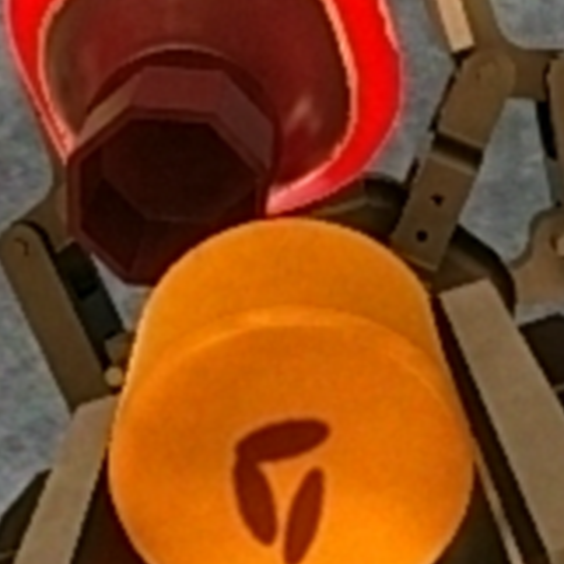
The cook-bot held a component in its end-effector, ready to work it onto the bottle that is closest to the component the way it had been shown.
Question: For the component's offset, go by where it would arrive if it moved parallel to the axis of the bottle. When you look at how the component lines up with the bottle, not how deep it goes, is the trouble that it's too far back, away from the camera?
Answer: Yes
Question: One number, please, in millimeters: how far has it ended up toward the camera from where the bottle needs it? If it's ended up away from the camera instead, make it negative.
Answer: -6 mm
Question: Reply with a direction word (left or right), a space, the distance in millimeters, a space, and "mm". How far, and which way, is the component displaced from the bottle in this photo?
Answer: right 15 mm
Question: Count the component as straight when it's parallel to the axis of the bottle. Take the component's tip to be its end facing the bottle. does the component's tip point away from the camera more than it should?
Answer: yes
